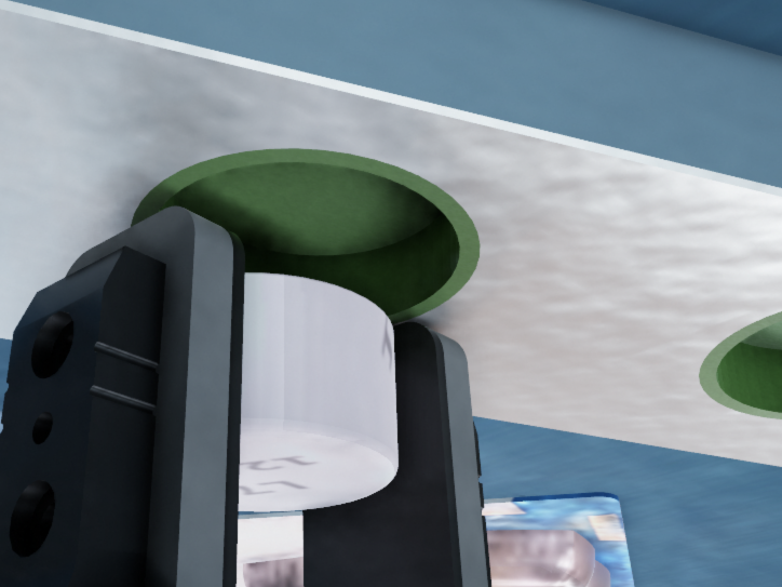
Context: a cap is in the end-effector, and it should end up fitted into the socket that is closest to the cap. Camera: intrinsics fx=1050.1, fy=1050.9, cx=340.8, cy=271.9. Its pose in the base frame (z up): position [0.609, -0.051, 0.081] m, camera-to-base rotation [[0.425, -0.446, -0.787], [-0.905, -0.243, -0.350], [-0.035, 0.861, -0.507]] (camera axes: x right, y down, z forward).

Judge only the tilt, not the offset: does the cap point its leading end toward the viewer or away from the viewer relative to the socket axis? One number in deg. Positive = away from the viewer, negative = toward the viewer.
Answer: -3

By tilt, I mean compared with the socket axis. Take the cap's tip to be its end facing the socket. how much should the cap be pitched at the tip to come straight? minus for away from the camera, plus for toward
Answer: -3°

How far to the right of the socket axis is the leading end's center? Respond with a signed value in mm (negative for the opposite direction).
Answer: -4.9

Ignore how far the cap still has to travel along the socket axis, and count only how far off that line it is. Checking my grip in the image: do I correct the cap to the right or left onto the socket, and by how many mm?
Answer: Right, 4.9 mm

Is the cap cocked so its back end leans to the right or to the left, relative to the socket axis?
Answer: Right

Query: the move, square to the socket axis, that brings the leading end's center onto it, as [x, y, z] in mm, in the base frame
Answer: [10.1, -1.5, 0.0]

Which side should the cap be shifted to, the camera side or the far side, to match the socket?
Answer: The camera side, 8.9 mm.

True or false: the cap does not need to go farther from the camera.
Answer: True

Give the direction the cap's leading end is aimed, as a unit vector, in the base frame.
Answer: [0.04, 0.06, -1.00]

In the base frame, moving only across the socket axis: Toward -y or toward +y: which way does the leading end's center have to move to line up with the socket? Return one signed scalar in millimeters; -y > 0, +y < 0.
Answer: 1.5

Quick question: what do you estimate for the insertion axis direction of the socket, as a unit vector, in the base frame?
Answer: [0.00, 0.00, -1.00]
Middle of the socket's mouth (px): [305, 253]
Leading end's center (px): [256, 333]
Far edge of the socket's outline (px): [297, 324]
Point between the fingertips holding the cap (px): [276, 353]
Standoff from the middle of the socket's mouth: 6.0 mm
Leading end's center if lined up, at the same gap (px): [302, 300]
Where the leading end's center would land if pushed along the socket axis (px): [260, 289]
